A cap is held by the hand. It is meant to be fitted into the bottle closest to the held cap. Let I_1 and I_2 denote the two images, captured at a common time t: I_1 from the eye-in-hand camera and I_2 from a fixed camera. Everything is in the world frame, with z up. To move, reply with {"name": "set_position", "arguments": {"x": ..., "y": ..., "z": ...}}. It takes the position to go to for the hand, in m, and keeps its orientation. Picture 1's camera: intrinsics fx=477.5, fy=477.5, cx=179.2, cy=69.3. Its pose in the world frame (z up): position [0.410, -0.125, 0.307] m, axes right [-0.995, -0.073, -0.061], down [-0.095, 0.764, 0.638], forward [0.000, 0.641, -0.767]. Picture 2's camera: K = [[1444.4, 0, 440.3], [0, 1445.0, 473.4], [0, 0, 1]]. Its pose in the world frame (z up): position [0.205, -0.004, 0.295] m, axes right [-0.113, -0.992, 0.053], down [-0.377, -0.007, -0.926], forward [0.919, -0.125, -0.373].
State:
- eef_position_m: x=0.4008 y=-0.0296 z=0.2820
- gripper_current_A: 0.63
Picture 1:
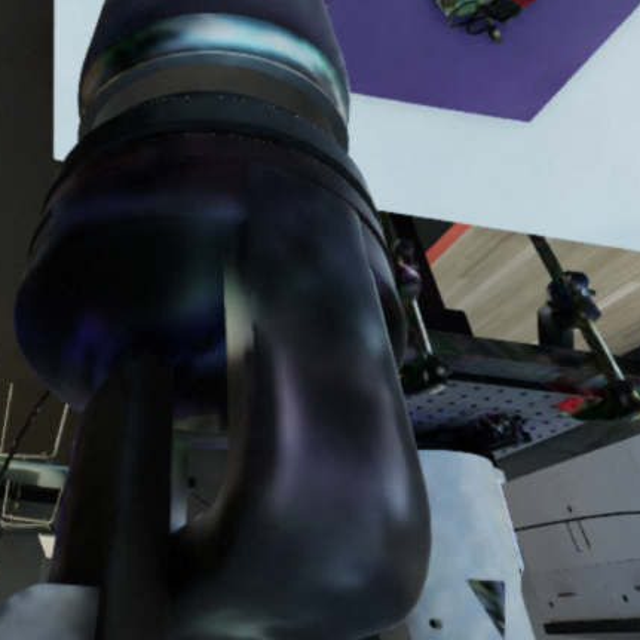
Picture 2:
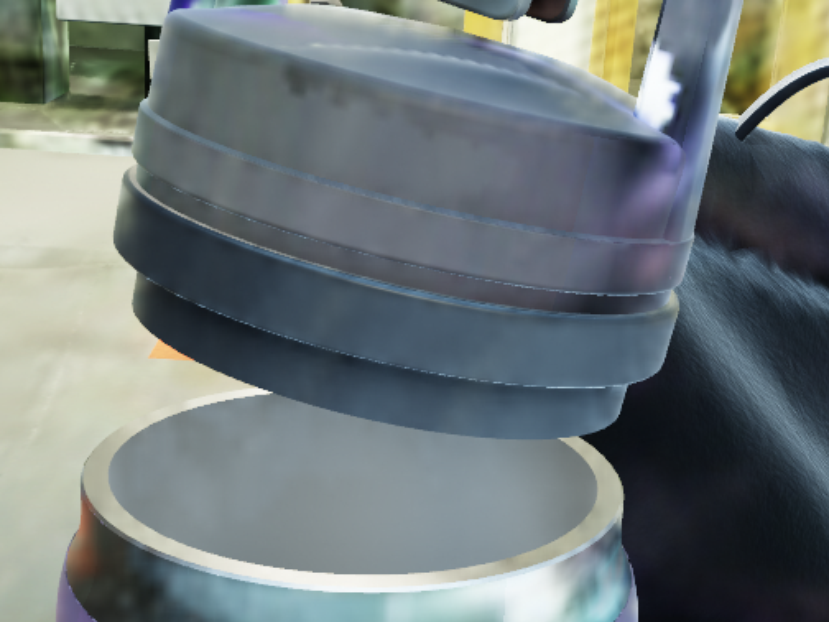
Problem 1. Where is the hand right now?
x=0.4008 y=-0.0296 z=0.2820

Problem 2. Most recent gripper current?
0.63 A

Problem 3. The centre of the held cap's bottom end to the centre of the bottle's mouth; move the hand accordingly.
{"name": "set_position", "arguments": {"x": 0.4001, "y": -0.0266, "z": 0.2638}}
